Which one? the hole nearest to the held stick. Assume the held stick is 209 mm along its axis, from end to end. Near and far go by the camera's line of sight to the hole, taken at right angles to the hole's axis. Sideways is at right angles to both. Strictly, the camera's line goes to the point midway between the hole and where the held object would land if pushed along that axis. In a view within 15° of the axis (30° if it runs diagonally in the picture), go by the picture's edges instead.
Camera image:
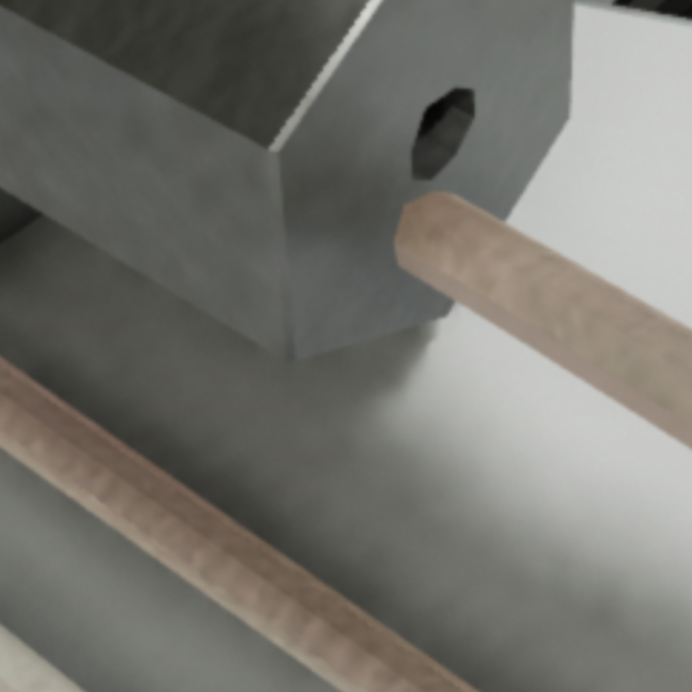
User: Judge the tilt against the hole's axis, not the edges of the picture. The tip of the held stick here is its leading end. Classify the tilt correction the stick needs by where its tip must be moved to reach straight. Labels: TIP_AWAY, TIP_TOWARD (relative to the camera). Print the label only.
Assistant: TIP_TOWARD
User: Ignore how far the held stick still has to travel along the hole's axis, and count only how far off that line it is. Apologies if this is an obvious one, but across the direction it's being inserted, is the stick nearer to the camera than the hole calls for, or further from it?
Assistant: nearer
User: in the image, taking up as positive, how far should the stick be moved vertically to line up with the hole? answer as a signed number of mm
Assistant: +8 mm
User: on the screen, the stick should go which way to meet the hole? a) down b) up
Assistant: b
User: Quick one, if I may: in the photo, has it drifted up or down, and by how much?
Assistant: Down, 8 mm
